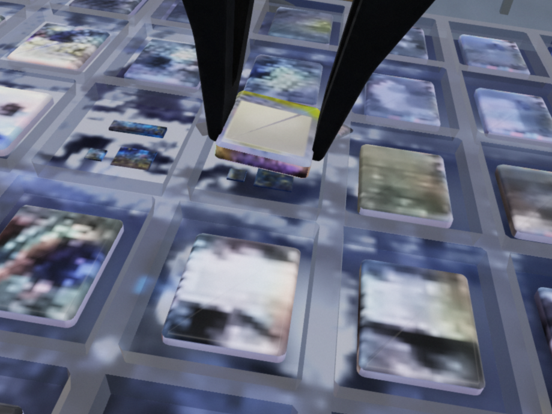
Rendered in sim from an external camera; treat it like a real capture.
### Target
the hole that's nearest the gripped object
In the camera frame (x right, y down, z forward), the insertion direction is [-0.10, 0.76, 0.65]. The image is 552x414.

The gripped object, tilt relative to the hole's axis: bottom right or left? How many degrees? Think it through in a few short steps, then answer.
Bottom at (269, 139)
10 mm back along its center line: (275, 109)
If it were straight, that would be at (272, 109)
The difference has a component of 3.0 px right
At about 3.56 px/mm, that's 3.0 / 3.56 = 0.8 mm
Its back end leans asin(0.8 / 10) = 5° that way, so its bottom points left
Final answer: left, 5°
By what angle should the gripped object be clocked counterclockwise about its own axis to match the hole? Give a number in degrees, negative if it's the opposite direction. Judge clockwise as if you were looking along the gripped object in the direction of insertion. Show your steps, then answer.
Across its bottom, its midline runs from (225, 128) to (313, 149)
Matched to the hole, that would run from (225, 129) to (313, 149)
So it's rolled about 1° clockwise
Final answer: 1
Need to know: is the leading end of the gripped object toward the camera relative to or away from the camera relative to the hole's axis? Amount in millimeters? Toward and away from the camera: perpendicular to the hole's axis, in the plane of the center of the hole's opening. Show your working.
Bottom at (269, 139), hole at (266, 149)
Gap along the axis ≈ 3.2 mm
Pushed straight in, it lands at (268, 148)
Its miss has a component of 1.1 px away from the camera
Scale that way ≈ 1.91 px/mm
Offset = 1.1 / 1.91 = 0.6 mm
Final answer: away, 0.6 mm
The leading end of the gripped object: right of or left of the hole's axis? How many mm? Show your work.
Bottom at (269, 139), hole at (266, 149)
Gap along the axis ≈ 3.2 mm
Pushed straight in, it lands at (268, 148)
Its miss has a component of 2.1 px right
Scale that way ≈ 3.38 px/mm
Offset = 2.1 / 3.38 = 0.6 mm
Final answer: right, 0.6 mm
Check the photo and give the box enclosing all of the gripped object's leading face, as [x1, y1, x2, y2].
[212, 103, 318, 181]
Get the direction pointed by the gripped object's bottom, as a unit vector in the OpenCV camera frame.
[-0.19, 0.75, 0.63]
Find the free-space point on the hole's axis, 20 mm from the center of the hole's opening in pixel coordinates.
(272, 88)
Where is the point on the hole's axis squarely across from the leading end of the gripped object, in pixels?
(267, 140)
